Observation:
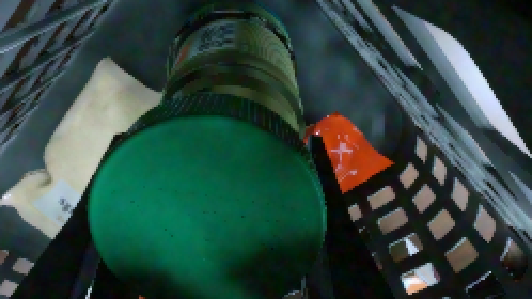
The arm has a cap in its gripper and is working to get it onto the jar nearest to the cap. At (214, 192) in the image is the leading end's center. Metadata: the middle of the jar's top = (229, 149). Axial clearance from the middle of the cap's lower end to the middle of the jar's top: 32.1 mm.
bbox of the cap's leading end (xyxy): [111, 92, 317, 272]
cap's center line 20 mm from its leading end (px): (206, 229)
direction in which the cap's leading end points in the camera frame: [0.00, -0.37, 0.93]
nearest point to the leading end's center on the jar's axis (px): (223, 208)
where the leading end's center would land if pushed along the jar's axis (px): (221, 134)
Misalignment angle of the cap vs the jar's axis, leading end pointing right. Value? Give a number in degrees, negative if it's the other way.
2
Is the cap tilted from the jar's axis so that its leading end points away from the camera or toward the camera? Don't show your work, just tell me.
away
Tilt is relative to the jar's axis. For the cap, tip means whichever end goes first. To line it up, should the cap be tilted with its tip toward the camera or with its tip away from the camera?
Tilt it 16° with its tip toward the camera.
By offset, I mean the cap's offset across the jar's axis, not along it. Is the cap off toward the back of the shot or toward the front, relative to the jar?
Toward the front
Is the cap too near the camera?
Yes
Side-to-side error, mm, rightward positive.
-3.6 mm
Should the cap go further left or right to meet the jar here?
right
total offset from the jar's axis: 8.2 mm
